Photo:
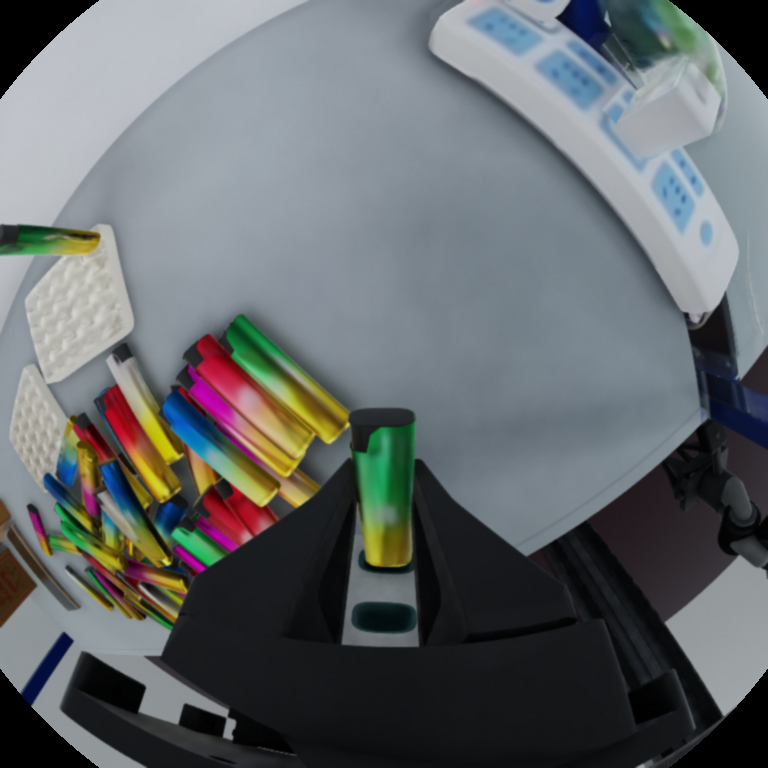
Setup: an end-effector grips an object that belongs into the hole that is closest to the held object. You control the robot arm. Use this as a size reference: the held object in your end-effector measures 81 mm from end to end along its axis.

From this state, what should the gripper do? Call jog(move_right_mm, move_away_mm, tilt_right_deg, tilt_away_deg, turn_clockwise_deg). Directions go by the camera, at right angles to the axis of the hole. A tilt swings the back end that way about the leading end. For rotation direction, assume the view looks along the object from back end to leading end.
jog(-0.6, 4.2, 5, 2, 0)

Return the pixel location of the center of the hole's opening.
[387, 560]

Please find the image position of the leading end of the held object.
[388, 558]

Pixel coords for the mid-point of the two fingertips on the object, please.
[384, 471]

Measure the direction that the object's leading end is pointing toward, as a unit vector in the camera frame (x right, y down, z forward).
[0.04, 0.88, 0.47]

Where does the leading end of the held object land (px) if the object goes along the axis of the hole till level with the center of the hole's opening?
[387, 567]

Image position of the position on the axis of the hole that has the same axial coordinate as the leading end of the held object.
[388, 551]

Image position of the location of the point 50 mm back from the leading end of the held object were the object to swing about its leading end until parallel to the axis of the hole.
[397, 484]
